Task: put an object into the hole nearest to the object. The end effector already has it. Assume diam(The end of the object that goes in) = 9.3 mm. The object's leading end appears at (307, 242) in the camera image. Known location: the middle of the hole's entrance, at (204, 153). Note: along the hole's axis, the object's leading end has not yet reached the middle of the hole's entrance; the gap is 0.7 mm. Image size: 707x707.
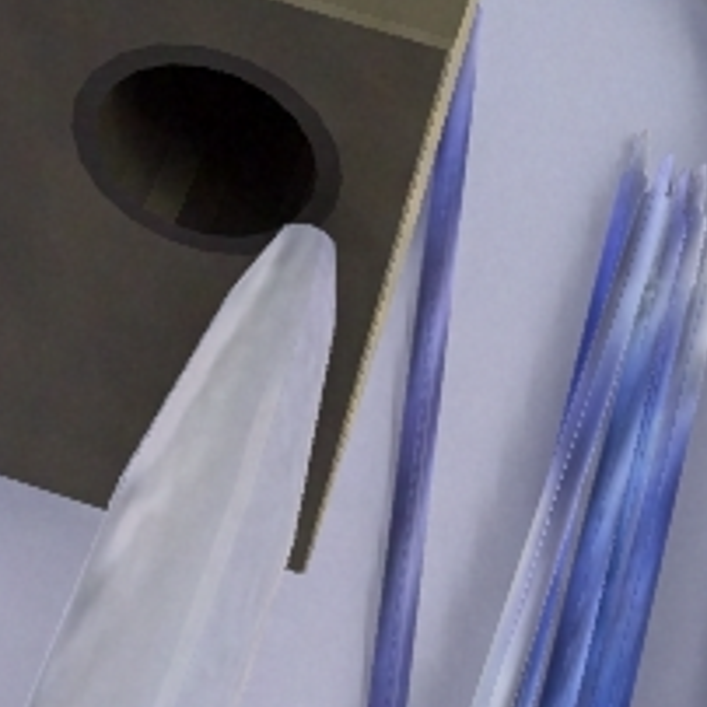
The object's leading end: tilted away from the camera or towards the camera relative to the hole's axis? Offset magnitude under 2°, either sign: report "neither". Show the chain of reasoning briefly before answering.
Leading end at (307, 242)
20 mm back along its center line: (192, 548)
If it were straight, that would be at (206, 522)
The difference has a component of 33.1 px away from the camera
At about 11.86 px/mm, that's 33.1 / 11.86 = 2.8 mm
Its back end leans asin(2.8 / 20) = 8° that way, so its leading end points towards the camera
Answer: towards
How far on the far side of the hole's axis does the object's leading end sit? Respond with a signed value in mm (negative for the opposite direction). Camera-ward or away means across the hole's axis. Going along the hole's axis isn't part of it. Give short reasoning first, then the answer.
Leading end at (307, 242), hole at (204, 153)
Gap along the axis ≈ 0.7 mm
Pushed straight in, it lands at (310, 233)
Its miss has a component of 36.1 px away from the camera
Scale that way ≈ 12.54 px/mm
Offset = 36.1 / 12.54 = 2.9 mm
Answer: 2.9
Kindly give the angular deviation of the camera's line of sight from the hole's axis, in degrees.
46
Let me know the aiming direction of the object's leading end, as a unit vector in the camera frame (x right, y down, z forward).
[0.32, -0.73, 0.60]
